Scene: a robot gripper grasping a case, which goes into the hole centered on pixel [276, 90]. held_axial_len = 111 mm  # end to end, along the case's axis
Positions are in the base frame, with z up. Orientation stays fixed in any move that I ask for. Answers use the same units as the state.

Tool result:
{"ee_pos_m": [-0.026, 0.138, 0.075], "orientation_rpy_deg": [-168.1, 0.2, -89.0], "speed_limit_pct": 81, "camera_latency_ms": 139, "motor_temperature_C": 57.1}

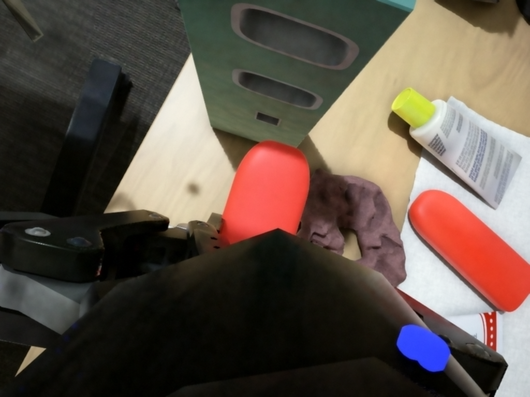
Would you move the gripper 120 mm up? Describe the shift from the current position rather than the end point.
[0.000, 0.000, 0.120]
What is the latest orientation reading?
[-168.1, 0.2, -89.0]
